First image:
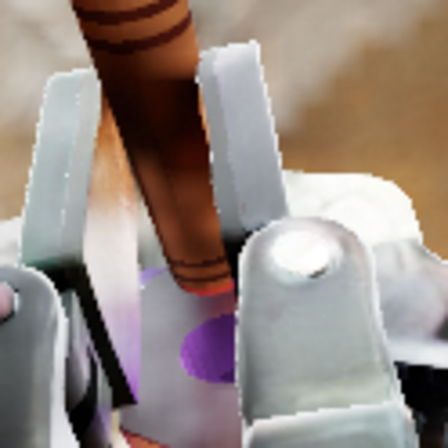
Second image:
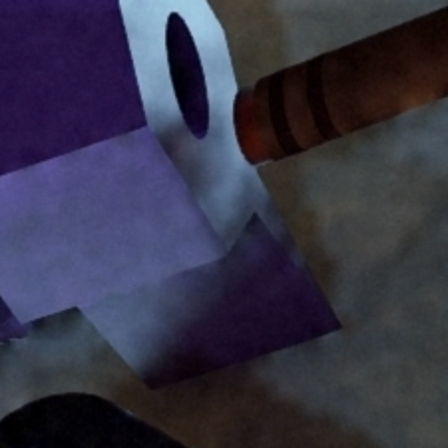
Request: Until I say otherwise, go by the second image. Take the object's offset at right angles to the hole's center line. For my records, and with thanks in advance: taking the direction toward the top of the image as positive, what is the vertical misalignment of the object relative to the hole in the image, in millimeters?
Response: -8 mm

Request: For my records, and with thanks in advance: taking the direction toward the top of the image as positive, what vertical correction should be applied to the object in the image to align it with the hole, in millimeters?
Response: +8 mm

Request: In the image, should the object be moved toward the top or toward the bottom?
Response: Top

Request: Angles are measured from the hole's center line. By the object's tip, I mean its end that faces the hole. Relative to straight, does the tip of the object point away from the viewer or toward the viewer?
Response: away

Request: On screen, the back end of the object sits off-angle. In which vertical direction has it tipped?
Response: Up

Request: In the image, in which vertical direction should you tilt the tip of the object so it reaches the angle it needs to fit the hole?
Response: Up

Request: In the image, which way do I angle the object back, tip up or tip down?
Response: Tip up

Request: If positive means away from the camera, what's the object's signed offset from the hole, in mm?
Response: +9 mm
